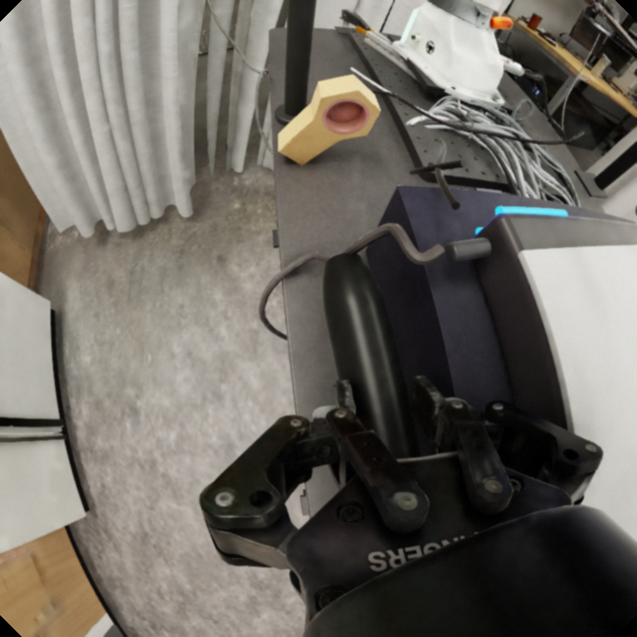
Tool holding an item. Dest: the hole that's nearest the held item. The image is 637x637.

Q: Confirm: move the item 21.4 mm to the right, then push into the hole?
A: No. Tilt the item's back end 7 deg to the left, pivoting on its leading end. Then make that move, and guide it straight in.
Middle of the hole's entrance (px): x=345, y=117
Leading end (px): x=341, y=260
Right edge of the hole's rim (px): x=366, y=114
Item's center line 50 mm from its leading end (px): x=360, y=332
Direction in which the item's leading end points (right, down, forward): [-0.20, -0.94, 0.27]
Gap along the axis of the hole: 148.0 mm
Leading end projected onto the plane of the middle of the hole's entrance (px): x=322, y=121
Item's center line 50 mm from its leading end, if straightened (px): x=350, y=334
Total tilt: 7 deg
